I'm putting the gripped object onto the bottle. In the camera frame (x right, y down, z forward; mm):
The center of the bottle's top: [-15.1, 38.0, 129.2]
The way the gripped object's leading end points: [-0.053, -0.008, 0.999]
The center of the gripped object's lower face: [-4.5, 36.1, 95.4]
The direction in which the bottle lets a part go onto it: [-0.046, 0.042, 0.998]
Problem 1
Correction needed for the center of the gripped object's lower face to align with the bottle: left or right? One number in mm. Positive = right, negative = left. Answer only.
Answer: -9
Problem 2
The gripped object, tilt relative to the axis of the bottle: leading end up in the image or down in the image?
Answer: up
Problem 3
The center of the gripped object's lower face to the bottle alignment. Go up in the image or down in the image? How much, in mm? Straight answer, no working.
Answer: down, 1 mm
